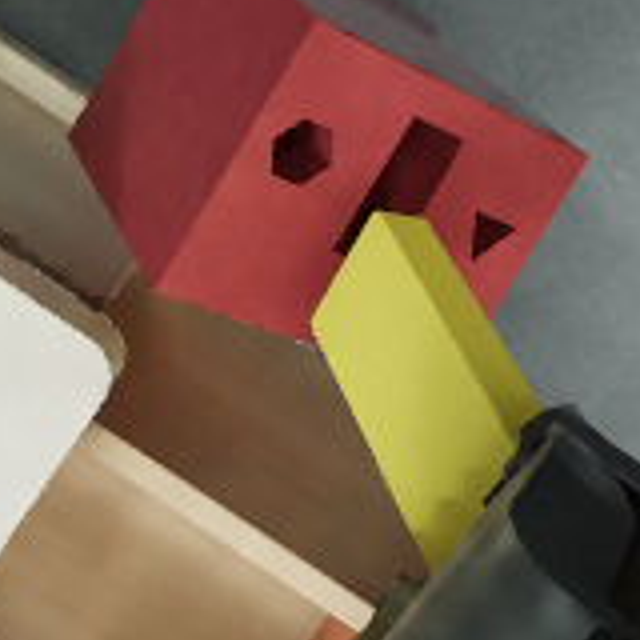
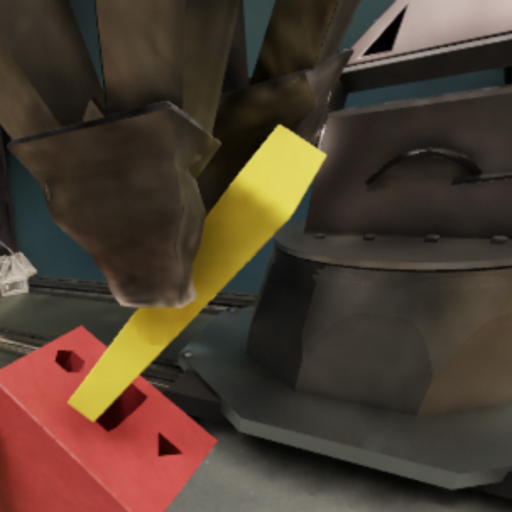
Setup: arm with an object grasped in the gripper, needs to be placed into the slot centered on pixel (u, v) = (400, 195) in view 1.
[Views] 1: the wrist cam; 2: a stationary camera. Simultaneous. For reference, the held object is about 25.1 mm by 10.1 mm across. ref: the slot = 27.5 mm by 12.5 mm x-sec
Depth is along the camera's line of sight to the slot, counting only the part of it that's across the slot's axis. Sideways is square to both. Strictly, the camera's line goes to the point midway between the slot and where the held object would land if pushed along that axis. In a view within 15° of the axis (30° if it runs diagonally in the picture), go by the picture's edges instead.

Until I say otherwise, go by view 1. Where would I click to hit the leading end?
(365, 267)
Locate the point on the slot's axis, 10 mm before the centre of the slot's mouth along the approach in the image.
(426, 222)
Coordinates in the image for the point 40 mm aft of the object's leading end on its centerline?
(471, 459)
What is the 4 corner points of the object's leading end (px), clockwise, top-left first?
(375, 206), (423, 213), (355, 324), (308, 320)
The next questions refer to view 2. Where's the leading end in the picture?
(98, 388)
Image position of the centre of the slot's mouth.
(116, 402)
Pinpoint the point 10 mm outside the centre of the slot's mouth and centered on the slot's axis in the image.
(131, 383)
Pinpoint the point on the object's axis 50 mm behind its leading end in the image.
(193, 275)
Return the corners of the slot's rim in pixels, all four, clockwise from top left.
(80, 407), (122, 375), (149, 398), (109, 433)
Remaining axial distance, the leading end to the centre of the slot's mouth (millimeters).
9 mm
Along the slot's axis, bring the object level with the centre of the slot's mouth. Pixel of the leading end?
(86, 405)
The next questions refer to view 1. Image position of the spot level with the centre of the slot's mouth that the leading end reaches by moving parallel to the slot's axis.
(342, 241)
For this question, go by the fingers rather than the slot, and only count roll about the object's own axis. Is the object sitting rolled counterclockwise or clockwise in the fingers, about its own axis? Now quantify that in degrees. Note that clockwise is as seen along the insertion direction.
Counterclockwise, 11°
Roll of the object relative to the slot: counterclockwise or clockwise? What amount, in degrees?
Counterclockwise, 11°
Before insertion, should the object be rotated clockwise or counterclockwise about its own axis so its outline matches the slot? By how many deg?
Clockwise, 11°
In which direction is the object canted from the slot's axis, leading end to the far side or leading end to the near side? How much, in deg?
Near side, 9°
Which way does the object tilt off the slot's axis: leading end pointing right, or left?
Right
